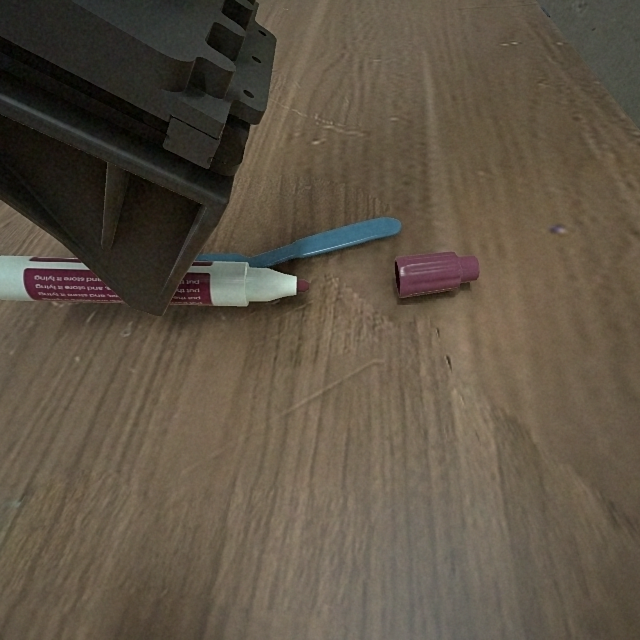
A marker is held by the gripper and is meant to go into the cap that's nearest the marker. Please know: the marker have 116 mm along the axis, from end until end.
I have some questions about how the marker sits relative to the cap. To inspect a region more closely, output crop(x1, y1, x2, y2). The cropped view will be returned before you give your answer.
crop(190, 170, 450, 430)
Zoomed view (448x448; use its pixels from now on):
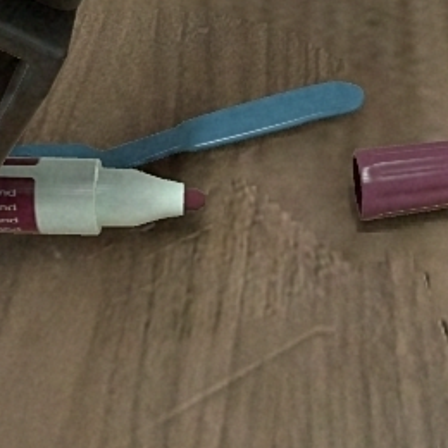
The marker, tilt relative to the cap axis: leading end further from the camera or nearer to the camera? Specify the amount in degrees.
further, 9 degrees
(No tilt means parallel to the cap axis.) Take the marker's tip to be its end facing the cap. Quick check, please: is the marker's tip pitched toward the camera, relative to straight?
No
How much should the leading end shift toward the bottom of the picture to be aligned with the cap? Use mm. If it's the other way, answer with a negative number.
1
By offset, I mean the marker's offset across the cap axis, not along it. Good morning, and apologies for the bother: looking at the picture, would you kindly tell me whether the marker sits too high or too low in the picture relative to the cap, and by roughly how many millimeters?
Too high, by 1 mm
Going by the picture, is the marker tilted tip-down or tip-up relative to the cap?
tip-down
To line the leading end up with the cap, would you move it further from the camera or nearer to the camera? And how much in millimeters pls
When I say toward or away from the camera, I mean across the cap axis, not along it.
Hard to tell from this view: somewhere between 0 mm and 16 mm further. I'd look again from closer, or from another side.
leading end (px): (204, 199)
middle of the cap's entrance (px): (357, 185)
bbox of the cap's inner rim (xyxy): [353, 155, 362, 215]
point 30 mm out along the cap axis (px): (232, 201)
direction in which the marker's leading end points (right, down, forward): [1.00, 0.02, 0.07]
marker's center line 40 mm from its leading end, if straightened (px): (37, 221)
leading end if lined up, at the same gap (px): (209, 204)
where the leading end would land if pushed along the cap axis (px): (360, 180)
